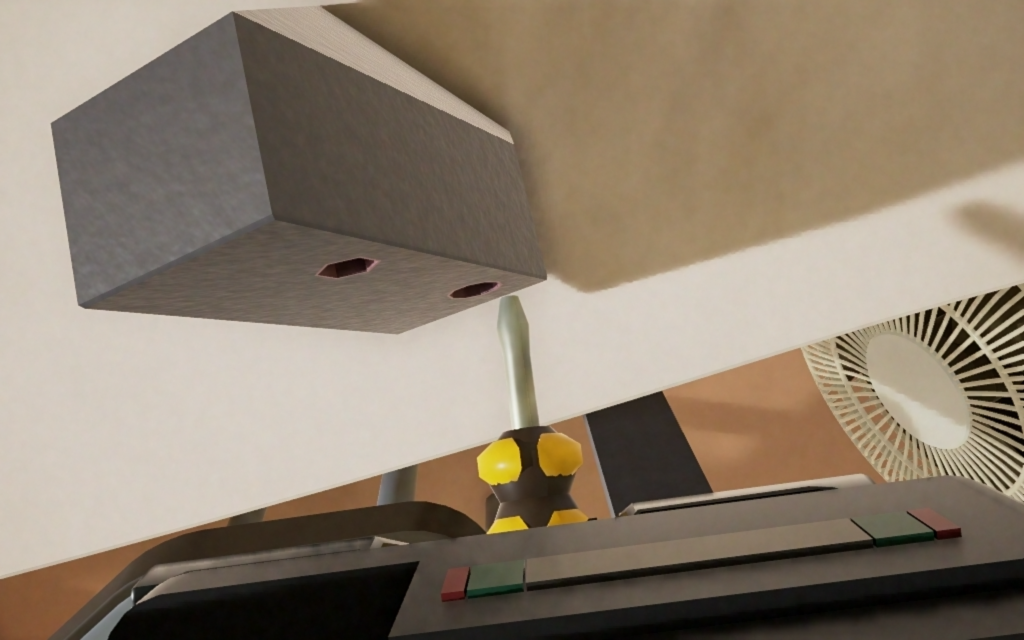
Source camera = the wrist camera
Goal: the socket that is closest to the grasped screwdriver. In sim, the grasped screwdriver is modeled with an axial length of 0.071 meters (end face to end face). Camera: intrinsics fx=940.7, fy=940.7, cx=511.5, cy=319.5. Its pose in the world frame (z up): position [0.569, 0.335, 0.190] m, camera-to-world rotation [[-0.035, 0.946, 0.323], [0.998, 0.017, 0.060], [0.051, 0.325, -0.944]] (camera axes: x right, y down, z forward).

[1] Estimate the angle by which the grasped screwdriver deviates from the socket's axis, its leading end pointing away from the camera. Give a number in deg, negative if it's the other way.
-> 2
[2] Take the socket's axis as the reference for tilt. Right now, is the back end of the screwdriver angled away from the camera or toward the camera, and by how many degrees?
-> Toward the camera, 2 degrees
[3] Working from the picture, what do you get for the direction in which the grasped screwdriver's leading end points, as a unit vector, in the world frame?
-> [-0.84, -0.13, -0.53]
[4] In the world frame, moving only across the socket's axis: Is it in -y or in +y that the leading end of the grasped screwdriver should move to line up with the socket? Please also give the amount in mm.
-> 5 mm -y
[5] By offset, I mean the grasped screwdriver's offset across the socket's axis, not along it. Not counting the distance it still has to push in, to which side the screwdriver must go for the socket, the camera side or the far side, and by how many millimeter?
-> To the far side, 5 mm.
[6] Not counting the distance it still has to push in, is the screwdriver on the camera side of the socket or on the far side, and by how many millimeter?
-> On the camera side, 5 mm.
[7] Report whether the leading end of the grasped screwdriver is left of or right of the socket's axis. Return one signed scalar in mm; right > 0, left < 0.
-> 5
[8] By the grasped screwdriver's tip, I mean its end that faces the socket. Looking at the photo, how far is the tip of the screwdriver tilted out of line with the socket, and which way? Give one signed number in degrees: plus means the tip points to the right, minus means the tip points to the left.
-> 6°
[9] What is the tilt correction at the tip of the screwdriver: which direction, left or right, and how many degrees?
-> Left, 6°
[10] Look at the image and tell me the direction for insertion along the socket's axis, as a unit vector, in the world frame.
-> [-0.83, -0.24, -0.50]
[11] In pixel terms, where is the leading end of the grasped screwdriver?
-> (509,297)
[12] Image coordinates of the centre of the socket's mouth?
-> (474,290)
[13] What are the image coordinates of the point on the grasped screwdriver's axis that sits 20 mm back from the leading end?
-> (525,416)
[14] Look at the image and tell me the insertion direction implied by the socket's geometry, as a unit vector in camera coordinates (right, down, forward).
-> [-0.23, -0.95, 0.19]
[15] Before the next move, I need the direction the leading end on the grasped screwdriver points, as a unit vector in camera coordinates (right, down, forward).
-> [-0.13, -0.97, 0.22]
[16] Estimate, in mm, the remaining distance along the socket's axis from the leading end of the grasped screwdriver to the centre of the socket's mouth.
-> 4 mm
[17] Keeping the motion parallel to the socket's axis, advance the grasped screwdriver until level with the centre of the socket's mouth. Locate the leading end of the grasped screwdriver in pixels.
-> (503,276)
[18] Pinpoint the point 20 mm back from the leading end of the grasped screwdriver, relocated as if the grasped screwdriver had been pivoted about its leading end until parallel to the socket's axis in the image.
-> (537,414)
